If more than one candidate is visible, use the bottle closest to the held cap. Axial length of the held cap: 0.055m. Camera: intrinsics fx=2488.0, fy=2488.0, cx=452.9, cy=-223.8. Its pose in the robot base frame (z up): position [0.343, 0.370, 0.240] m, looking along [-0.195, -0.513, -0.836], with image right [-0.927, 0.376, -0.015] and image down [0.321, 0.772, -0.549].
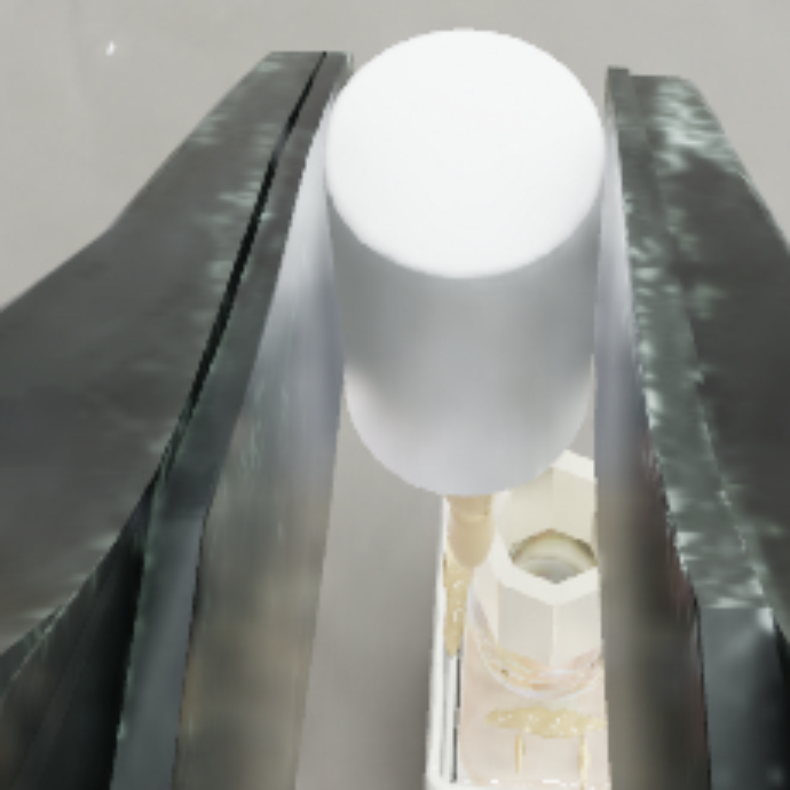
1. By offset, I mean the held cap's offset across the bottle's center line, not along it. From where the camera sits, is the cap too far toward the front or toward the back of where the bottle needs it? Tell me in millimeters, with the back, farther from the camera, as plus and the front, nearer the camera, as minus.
-2.4 mm
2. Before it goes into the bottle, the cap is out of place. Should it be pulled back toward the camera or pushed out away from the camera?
Pushed out
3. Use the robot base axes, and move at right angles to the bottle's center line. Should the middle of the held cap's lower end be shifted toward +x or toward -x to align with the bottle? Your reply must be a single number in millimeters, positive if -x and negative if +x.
6.2
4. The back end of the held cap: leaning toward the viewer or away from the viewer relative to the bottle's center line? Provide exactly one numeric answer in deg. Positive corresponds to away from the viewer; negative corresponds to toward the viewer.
6
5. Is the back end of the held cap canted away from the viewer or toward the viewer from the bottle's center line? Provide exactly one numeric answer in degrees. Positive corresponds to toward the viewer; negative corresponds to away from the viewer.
-6
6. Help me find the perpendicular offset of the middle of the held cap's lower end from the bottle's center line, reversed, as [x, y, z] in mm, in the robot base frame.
[-6.2, 0.2, 0.0]
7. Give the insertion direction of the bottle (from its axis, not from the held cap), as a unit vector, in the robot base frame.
[0.00, 0.00, -1.00]
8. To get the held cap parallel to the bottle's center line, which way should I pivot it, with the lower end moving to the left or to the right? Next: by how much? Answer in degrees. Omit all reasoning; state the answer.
0°
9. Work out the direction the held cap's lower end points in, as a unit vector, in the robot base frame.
[0.04, 0.09, -1.00]
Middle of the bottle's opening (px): (554, 524)
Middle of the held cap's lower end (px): (471, 550)
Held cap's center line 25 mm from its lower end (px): (468, 394)
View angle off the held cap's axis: 22°
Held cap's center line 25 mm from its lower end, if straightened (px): (468, 433)
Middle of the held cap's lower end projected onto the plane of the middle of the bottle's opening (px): (471, 556)
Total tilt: 6°
